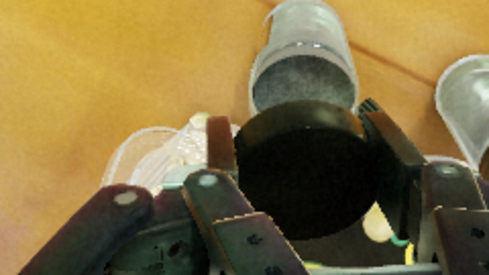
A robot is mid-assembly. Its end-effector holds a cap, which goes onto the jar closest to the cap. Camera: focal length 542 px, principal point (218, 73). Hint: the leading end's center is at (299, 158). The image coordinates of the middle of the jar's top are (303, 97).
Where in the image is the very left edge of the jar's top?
(254, 97)
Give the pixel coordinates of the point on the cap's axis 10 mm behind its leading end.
(304, 181)
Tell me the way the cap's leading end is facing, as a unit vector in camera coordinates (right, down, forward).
[-0.03, -0.52, 0.85]
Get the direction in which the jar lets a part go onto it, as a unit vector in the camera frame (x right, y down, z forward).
[0.14, -0.35, 0.93]
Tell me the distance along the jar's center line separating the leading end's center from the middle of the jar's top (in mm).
41
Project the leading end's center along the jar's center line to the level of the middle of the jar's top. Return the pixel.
(299, 105)
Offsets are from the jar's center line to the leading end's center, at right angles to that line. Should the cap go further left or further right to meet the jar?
right
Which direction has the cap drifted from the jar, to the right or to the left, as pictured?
It has drifted to the left.
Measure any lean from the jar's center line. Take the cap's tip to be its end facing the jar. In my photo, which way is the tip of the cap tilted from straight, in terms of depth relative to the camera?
Toward the camera
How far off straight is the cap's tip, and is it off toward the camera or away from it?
11.8°, toward the camera
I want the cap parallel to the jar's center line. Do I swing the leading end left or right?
Right
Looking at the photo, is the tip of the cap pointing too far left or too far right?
It's pointing too far left.
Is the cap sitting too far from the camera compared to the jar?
Yes
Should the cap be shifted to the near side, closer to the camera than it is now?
Yes
